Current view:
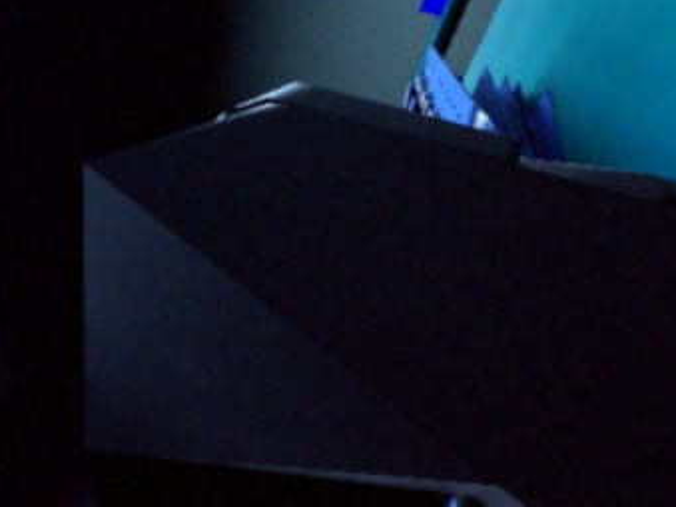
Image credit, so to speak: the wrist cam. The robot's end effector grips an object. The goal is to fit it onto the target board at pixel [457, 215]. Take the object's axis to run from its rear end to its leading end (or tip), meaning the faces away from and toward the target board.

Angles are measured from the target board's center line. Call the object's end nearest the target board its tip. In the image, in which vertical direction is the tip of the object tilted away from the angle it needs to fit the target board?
Up

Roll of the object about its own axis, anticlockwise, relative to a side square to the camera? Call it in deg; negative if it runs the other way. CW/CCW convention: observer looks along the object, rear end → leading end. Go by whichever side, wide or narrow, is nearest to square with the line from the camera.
-23.1

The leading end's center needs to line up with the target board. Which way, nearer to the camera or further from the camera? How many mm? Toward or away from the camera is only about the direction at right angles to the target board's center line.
Can't tell exactly from this view: probably between 19.0 mm nearer and 2.0 mm nearer. I'd look again from closer, or from another side.

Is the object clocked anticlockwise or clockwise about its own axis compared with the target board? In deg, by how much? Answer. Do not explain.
Anticlockwise, 4.7°

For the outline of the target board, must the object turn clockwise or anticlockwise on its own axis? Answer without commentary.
Clockwise

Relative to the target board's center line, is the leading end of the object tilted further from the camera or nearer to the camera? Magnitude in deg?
Further, 1.2°

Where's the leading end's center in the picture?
(427, 181)

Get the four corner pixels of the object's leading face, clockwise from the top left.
(432, 44), (510, 147), (417, 477), (399, 192)

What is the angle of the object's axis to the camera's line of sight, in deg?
80.5°

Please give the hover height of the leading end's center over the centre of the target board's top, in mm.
17.4 mm

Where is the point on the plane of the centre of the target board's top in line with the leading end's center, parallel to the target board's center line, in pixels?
(462, 193)
